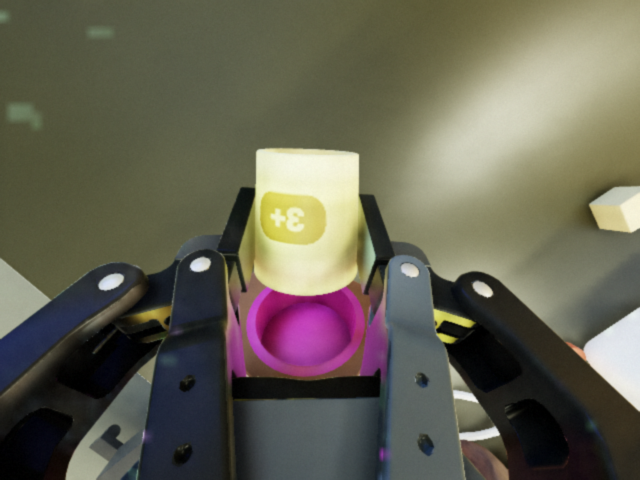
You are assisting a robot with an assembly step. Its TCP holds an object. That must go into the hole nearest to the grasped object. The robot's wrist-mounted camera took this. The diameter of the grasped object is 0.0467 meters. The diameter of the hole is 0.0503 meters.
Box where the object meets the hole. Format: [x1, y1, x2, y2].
[80, 90, 460, 470]
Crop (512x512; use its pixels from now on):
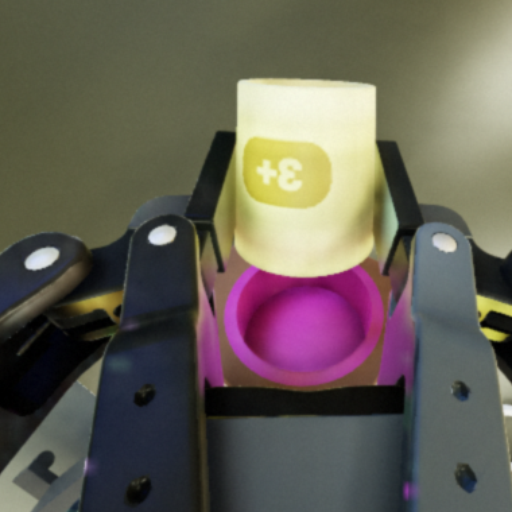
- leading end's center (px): [305, 234]
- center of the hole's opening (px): [305, 303]
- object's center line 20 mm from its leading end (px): [305, 179]
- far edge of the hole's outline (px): [304, 254]
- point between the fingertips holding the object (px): [306, 158]
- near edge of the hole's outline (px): [305, 372]
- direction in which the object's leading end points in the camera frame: [-0.04, 0.92, 0.40]
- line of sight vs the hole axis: 35 deg
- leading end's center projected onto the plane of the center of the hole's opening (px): [305, 286]
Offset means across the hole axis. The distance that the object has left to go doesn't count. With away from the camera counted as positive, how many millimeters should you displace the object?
-7.5 mm
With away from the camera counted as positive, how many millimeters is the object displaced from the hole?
7.5 mm
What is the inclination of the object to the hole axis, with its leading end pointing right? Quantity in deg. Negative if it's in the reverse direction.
-1
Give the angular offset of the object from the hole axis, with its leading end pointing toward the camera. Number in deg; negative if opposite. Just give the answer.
13
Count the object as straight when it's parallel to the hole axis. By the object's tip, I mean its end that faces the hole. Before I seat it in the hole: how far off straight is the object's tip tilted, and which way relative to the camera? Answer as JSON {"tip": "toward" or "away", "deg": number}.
{"tip": "toward", "deg": 13}
